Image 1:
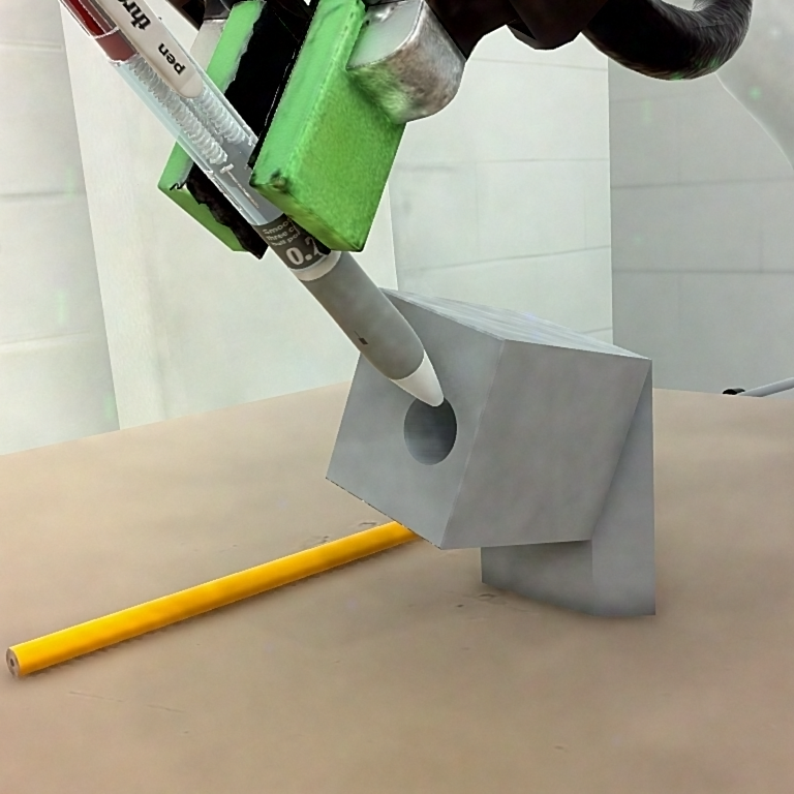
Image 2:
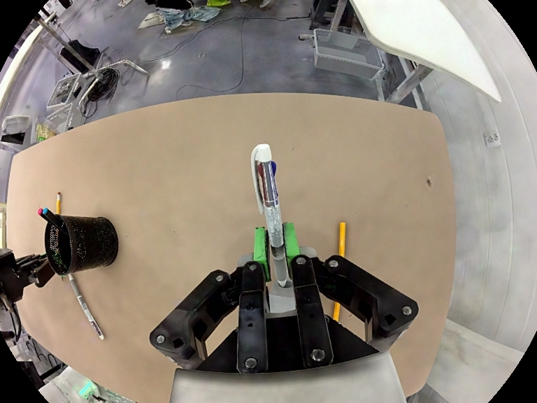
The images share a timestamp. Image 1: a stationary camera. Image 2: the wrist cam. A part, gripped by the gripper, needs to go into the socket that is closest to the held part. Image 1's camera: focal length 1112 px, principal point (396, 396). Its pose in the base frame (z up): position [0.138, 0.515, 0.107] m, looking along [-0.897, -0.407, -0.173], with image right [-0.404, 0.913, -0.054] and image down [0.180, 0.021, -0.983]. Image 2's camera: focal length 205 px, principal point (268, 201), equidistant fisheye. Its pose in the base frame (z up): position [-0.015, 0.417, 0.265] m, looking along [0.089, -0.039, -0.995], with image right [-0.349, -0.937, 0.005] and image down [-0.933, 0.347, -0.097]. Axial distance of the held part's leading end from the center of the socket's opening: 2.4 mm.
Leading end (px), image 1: (437, 400)
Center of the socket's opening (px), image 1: (429, 428)
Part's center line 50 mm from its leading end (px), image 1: (317, 259)
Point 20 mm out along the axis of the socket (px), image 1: (363, 425)
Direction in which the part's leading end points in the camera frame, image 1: [0.46, 0.52, 0.72]
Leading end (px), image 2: (282, 285)
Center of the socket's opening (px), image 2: (285, 284)
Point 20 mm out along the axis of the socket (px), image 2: (286, 267)
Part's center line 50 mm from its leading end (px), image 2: (278, 255)
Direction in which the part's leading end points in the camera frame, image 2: [0.12, 0.80, 0.59]
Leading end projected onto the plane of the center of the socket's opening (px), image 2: (282, 287)
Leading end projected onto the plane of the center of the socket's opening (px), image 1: (444, 400)

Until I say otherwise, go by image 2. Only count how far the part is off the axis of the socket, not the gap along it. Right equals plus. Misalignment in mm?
-2.9 mm

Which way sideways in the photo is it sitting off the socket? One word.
left

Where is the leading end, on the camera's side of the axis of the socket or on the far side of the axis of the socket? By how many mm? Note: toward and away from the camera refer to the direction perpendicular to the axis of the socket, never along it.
Camera's side, 6.8 mm

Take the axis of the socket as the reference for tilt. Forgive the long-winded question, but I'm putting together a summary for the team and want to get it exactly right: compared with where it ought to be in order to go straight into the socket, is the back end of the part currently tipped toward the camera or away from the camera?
Toward

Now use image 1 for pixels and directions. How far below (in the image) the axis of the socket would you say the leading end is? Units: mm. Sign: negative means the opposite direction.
-6.3

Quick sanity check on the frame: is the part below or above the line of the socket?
Above

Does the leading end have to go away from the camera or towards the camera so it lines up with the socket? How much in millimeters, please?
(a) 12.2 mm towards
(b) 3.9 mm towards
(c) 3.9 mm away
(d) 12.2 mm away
c

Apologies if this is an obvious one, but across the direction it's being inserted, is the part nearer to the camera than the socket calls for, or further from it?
nearer
